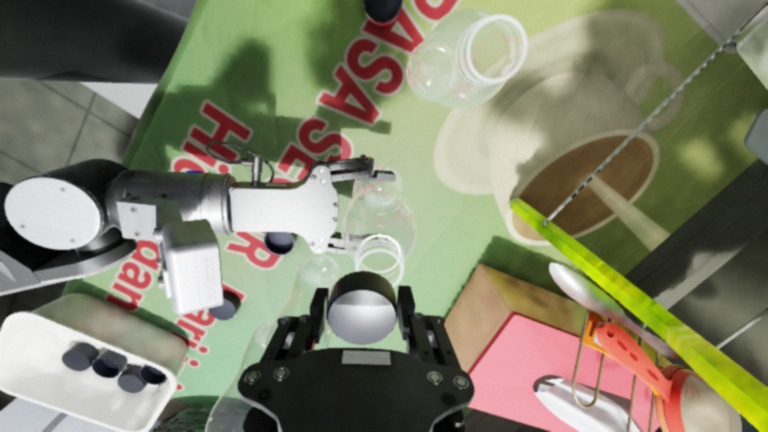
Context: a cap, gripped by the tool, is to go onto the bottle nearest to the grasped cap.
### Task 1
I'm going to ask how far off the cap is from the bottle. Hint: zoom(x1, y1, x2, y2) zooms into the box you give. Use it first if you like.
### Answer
zoom(310, 210, 470, 370)
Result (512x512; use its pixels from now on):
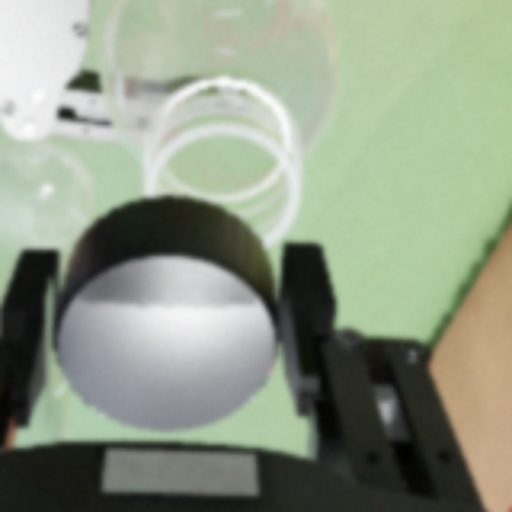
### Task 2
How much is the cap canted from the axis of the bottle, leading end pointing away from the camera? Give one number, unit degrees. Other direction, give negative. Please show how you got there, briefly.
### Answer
Leading end at (170, 285)
10 mm back along its center line: (168, 319)
If it were straight, that would be at (168, 318)
The difference has a component of 0.6 px further from the camera
At about 4.53 px/mm, that's 0.6 / 4.53 = 0.1 mm
Its back end leans asin(0.1 / 10) = 1° that way, so its leading end points nearer to the camera
Answer: -1
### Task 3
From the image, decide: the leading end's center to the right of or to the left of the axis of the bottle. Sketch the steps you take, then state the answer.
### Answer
Leading end at (170, 285), bottle at (222, 196)
Gap along the axis ≈ 23.9 mm
Pushed straight on, it lands at (174, 218)
Its miss has a component of 48.4 px to the left
Scale that way ≈ 4.7 px/mm
Offset = 48.4 / 4.7 = 10.3 mm
Answer: left
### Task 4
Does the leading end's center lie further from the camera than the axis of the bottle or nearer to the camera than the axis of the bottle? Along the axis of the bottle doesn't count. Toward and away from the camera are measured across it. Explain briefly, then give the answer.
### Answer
Leading end at (170, 285), bottle at (222, 196)
Gap along the axis ≈ 23.9 mm
Pushed straight on, it lands at (174, 218)
Its miss has a component of 22.0 px further from the camera
Scale that way ≈ 4.07 px/mm
Offset = 22.0 / 4.07 = 5.4 mm
Answer: further
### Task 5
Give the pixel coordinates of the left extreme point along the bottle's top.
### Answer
(143, 195)
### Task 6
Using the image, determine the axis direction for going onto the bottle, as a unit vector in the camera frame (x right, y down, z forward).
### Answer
[-0.02, -0.36, 0.93]
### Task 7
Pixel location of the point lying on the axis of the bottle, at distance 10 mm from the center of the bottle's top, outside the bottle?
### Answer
(223, 222)
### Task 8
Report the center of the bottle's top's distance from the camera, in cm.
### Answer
22.1 cm
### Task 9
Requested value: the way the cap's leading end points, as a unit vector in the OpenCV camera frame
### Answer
[-0.03, -0.37, 0.93]
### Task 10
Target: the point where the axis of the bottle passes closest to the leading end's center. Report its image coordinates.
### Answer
(224, 262)
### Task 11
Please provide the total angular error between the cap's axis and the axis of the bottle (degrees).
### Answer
1
